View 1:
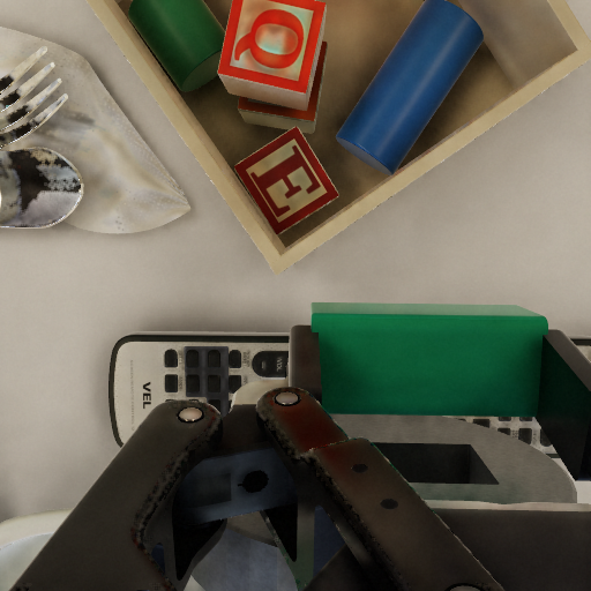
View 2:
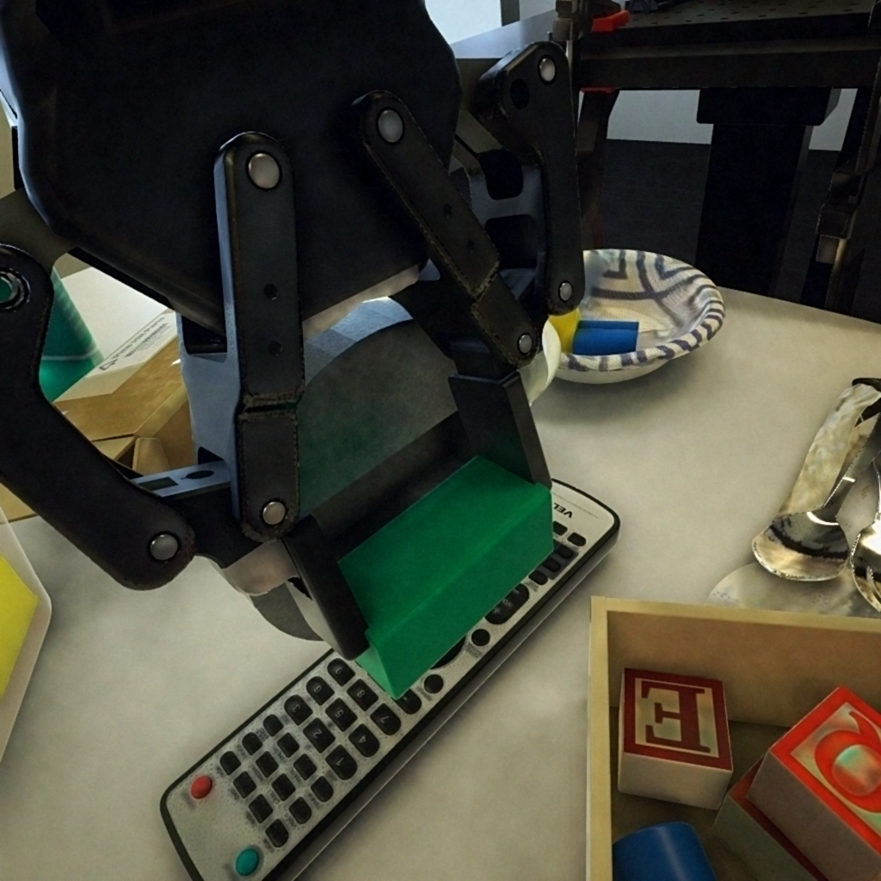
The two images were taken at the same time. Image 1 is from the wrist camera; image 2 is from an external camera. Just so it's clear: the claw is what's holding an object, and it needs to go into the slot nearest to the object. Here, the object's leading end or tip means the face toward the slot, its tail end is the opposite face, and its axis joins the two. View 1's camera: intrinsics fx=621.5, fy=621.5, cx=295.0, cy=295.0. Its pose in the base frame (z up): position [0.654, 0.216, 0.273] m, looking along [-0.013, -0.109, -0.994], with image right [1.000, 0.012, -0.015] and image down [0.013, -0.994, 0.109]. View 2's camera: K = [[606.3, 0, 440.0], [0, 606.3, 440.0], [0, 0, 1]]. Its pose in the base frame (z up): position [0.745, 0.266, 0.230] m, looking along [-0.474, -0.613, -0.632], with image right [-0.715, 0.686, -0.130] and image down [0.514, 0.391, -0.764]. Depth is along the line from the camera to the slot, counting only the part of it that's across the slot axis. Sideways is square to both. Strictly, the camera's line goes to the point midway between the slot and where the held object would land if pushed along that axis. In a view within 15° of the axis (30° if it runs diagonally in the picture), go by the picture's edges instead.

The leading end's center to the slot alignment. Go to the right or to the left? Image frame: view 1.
left
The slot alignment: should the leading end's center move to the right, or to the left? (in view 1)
left
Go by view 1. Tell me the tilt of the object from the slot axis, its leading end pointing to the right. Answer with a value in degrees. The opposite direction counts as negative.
-0.1
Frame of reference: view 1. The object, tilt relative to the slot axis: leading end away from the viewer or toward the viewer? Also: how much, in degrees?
0.8 degrees away
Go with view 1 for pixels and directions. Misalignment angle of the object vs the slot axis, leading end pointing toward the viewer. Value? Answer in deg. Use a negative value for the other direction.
-0.8
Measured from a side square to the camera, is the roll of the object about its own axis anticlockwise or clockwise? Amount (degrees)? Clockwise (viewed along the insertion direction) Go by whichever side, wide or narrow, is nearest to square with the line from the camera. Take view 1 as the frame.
10.8 degrees anticlockwise
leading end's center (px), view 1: (417, 403)
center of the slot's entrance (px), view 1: (370, 460)
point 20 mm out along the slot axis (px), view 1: (371, 391)
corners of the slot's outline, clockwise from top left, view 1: (261, 440), (470, 444), (500, 484), (252, 479)
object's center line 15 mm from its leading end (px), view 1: (419, 350)
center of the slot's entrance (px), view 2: (403, 489)
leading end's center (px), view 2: (408, 541)
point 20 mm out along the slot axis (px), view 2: (449, 520)
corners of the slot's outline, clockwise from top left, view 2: (304, 515), (471, 400), (479, 470), (331, 585)
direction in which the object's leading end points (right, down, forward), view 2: [-0.69, -0.38, 0.62]
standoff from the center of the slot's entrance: 16.8 mm
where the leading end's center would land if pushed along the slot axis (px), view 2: (371, 512)
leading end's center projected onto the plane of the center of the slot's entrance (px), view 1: (415, 461)
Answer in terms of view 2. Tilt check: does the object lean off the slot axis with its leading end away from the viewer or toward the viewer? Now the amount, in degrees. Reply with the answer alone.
0.7 degrees away
